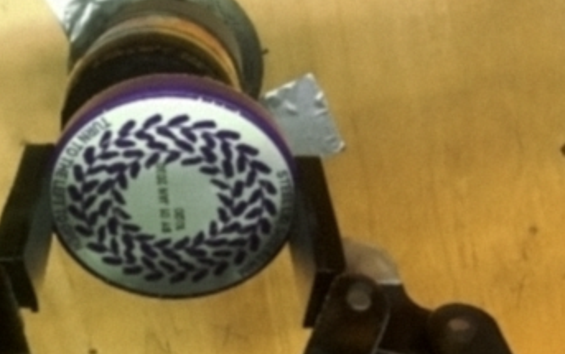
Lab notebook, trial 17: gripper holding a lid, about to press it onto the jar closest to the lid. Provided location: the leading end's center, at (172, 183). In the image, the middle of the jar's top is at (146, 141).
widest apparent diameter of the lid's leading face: 244 px
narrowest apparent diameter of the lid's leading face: 202 px
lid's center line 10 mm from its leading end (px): (171, 205)
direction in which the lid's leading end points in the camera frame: [0.02, -0.45, 0.89]
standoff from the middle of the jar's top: 41 mm
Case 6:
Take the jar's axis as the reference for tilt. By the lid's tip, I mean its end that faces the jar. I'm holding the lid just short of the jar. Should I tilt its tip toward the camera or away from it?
Away from the camera.
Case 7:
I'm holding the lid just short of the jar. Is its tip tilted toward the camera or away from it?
Toward the camera.
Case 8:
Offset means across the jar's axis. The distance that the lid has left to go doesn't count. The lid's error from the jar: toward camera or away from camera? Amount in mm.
Toward camera, 2 mm.
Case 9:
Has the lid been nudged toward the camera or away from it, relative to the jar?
Toward it
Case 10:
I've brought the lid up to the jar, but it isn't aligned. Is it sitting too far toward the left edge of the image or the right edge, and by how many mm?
The right edge, 10 mm
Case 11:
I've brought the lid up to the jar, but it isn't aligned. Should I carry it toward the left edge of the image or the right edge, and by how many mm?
The left edge, 10 mm
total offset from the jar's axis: 10 mm
